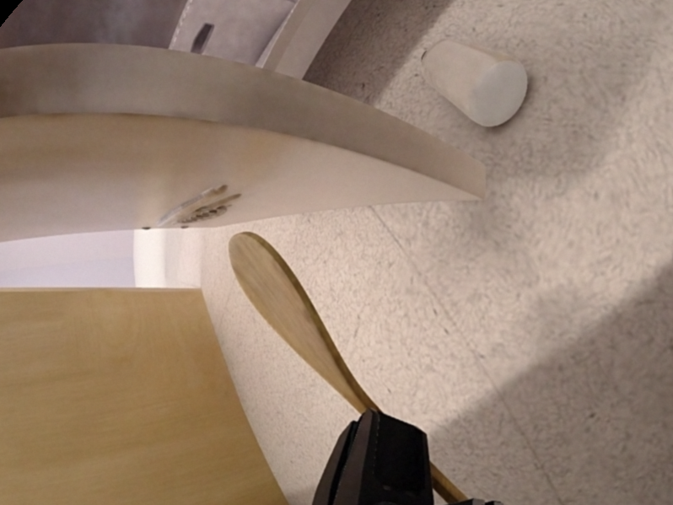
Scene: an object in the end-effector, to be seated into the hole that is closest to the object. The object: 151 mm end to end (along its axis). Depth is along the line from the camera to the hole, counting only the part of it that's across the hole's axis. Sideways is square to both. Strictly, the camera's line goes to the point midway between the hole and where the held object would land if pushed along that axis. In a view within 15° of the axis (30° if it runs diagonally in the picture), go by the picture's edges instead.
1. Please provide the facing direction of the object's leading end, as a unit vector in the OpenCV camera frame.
[-0.65, -0.75, 0.11]
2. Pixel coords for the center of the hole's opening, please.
[200, 42]
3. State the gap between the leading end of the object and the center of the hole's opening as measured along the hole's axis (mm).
147.8 mm
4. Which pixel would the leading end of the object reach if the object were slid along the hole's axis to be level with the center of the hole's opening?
[215, 56]
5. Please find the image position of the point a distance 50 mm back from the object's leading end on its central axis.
[306, 332]
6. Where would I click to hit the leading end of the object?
[233, 240]
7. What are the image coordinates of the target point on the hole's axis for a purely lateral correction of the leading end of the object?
[205, 229]
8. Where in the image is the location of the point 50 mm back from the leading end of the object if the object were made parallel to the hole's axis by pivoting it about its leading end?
[259, 357]
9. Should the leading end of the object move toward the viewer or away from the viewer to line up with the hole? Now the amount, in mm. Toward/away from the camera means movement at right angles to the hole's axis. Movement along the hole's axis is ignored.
toward, 13.1 mm
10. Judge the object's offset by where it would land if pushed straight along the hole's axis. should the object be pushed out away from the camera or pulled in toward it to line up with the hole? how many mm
pulled in toward the camera, 13.1 mm
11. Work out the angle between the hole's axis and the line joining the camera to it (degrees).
27°
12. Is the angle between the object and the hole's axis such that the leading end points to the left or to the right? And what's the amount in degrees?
left, 22°
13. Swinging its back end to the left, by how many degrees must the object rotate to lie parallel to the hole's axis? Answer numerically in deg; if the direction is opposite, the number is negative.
22
